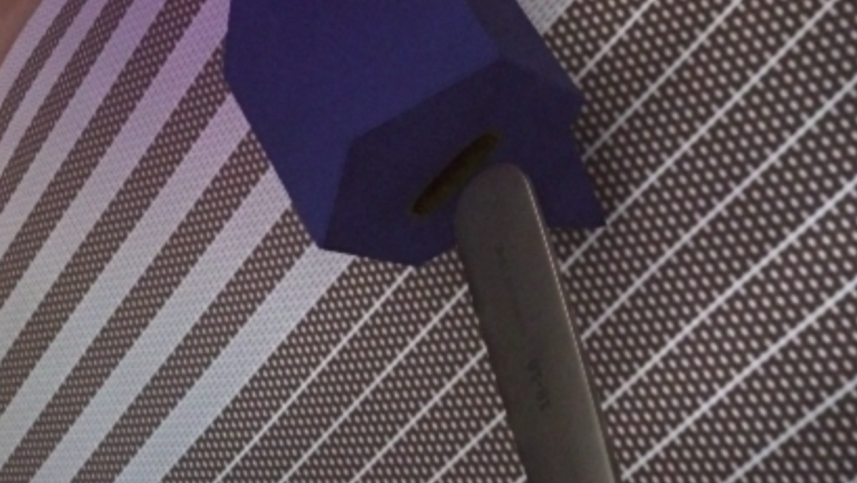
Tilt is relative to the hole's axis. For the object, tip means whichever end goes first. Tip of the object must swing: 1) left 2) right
1
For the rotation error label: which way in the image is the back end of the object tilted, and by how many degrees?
Left, 12°
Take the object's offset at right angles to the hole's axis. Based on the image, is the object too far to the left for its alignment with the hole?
No
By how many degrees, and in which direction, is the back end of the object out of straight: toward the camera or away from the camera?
11°, toward the camera
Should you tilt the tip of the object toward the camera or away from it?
toward
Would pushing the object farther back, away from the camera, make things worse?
No
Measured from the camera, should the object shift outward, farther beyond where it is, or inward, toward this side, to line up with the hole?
Outward
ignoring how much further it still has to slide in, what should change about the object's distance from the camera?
make it farther
